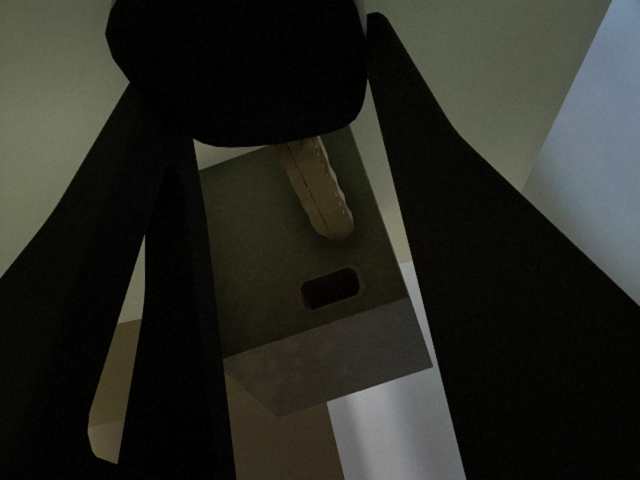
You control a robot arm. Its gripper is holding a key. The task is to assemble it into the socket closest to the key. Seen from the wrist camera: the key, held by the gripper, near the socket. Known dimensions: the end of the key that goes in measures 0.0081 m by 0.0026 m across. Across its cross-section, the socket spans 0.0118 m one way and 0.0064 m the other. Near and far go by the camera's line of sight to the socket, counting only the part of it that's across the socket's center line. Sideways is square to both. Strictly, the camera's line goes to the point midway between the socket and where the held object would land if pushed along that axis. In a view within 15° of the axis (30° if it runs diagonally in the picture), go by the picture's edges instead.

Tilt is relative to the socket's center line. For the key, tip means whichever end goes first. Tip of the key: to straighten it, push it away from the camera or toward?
Away
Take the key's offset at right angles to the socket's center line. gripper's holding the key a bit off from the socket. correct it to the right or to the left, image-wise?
to the left
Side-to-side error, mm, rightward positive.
6.6 mm
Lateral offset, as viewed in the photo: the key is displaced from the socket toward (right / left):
Right
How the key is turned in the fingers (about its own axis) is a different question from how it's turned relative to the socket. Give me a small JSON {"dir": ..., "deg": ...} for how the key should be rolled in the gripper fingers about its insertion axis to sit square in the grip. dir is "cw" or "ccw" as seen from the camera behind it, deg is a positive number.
{"dir": "ccw", "deg": 6}
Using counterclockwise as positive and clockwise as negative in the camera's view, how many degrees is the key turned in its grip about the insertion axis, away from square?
-6°
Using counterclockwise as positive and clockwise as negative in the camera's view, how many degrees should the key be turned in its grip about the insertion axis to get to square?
+6°
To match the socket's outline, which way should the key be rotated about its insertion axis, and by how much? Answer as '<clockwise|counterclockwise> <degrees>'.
counterclockwise 14
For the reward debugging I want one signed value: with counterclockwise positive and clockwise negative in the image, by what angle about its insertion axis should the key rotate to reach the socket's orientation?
14°
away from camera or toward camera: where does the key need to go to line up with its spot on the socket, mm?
toward camera, 8.5 mm
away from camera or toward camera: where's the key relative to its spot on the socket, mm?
away from camera, 8.5 mm
